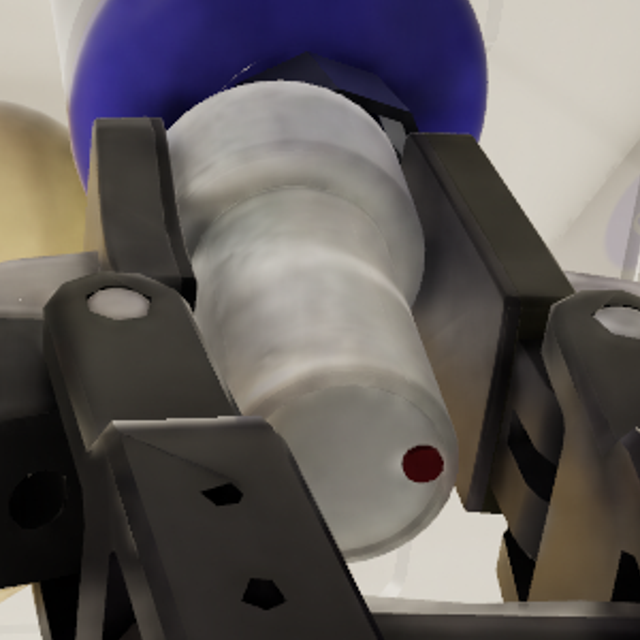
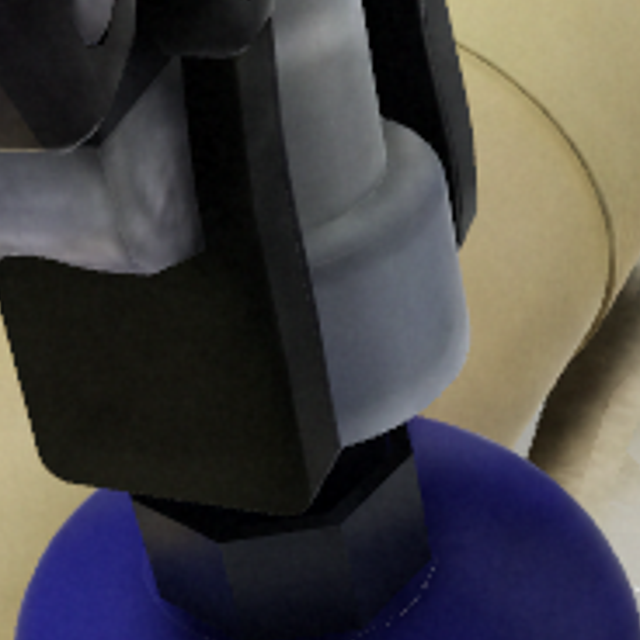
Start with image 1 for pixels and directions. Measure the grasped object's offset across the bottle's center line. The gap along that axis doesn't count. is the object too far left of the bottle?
yes

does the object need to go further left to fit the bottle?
no

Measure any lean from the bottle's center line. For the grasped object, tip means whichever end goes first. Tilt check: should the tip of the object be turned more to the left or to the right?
left

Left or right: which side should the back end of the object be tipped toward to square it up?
Right

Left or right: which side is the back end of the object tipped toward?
Left

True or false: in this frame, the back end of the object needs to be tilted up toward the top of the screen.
True
